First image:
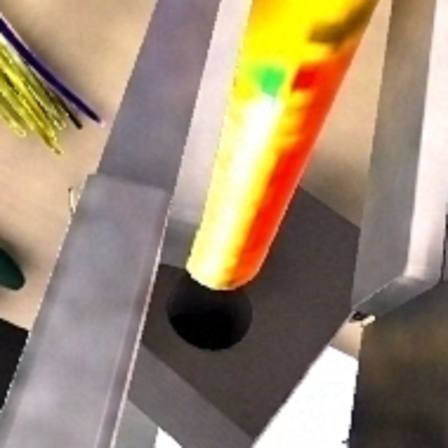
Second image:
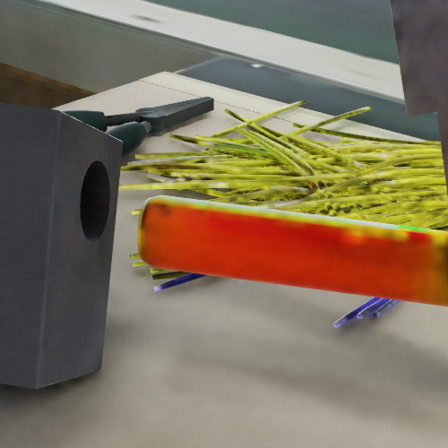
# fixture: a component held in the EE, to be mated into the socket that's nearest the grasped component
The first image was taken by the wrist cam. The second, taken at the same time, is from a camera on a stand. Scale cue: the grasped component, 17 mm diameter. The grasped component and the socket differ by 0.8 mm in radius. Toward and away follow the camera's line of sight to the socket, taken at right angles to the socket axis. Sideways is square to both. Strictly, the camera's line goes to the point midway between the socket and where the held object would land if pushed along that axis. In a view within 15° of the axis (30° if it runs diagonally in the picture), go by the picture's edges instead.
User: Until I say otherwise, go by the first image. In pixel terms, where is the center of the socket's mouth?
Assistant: [209, 308]

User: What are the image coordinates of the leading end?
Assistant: [219, 256]

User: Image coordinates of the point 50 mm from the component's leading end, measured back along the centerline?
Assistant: [274, 98]

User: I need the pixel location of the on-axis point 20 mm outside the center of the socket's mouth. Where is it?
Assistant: [226, 261]

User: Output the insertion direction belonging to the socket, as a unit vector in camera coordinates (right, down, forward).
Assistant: [-0.10, 0.63, 0.77]

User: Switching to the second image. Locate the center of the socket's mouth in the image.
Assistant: [95, 201]

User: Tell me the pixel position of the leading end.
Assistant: [147, 230]

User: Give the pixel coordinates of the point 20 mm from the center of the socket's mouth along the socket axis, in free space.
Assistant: [179, 214]

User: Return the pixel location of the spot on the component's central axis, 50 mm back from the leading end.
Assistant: [355, 257]

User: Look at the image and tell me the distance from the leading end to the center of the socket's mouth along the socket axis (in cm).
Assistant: 1.2 cm

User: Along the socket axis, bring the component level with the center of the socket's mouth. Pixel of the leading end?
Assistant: [99, 223]

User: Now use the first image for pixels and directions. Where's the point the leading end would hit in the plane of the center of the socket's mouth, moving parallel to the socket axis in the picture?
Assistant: [209, 284]

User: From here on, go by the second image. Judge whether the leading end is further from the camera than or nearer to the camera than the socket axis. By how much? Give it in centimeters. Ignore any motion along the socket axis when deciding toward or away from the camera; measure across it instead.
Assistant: Further, 0.3 cm

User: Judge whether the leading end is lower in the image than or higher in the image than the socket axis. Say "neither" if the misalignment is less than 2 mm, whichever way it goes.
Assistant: Lower

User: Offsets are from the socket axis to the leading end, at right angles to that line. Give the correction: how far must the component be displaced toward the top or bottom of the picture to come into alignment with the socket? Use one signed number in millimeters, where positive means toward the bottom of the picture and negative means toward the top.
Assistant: -5 mm
